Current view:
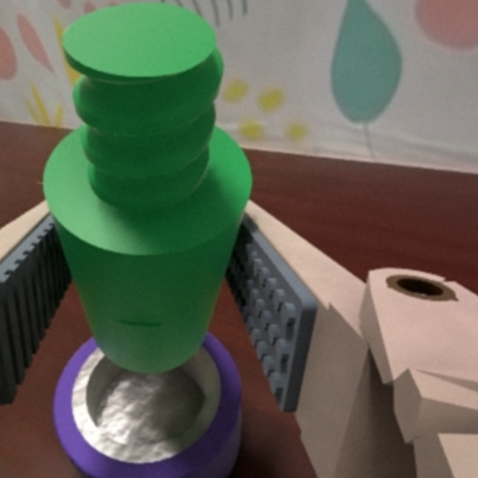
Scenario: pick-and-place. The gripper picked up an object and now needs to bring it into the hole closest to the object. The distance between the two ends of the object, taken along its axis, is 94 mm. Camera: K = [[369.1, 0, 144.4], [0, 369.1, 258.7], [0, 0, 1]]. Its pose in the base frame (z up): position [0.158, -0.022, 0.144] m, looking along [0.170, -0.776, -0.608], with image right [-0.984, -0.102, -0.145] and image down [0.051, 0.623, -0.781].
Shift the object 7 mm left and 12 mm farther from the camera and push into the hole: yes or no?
No. That move goes the wrong way. Swing the object's rear end 4 deg left and 19 deg farther from the camera, pivoting on its bottom. Shift the object 7 mm left and 12 mm closer to the camera. Then guide it straight in.
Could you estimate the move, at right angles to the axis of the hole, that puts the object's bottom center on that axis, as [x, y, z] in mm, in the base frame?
[3.4, 13.7, 0.0]
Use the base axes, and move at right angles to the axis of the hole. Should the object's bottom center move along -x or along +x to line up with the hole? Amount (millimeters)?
+x, 3 mm
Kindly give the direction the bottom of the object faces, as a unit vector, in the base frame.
[0.15, -0.30, -0.94]
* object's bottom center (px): [149, 313]
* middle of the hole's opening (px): [145, 384]
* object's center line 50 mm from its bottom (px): [147, 223]
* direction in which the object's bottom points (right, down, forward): [0.02, 0.56, 0.83]
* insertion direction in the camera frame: [0.15, 0.78, 0.61]
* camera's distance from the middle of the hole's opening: 14.2 cm
